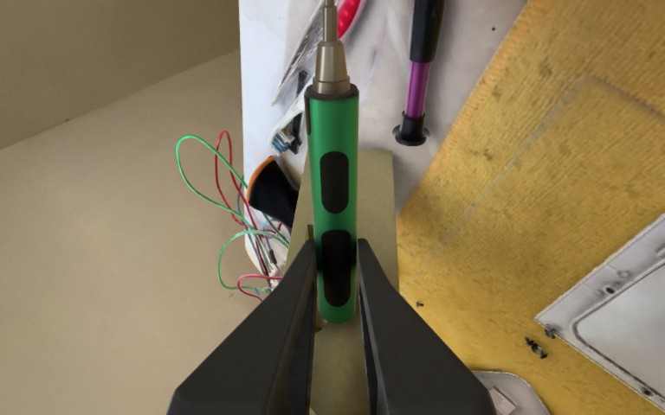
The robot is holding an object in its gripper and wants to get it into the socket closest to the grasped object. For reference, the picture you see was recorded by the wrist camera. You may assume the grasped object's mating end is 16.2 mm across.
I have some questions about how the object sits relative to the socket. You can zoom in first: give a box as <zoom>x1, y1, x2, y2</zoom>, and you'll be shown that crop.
<zoom>240, 190, 410, 360</zoom>
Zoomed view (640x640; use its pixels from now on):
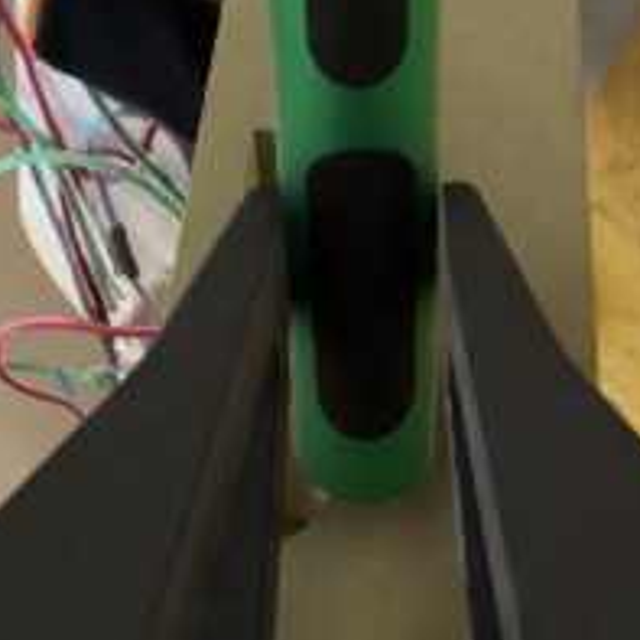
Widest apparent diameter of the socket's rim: 160 px
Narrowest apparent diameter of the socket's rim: 146 px
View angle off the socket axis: 28°
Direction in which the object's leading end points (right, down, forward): [0.02, 0.82, 0.57]
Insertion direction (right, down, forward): [0.02, 0.68, 0.73]
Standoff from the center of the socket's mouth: 3.1 mm
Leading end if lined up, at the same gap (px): [253, 455]
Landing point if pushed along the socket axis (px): [366, 463]

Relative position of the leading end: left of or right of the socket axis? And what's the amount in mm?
Right, 12.9 mm

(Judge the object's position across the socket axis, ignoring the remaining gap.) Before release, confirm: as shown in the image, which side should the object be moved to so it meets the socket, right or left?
Left

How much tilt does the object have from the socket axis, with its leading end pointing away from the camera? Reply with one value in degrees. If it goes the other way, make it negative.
-12

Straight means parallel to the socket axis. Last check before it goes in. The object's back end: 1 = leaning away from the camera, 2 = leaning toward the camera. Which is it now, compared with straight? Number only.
1
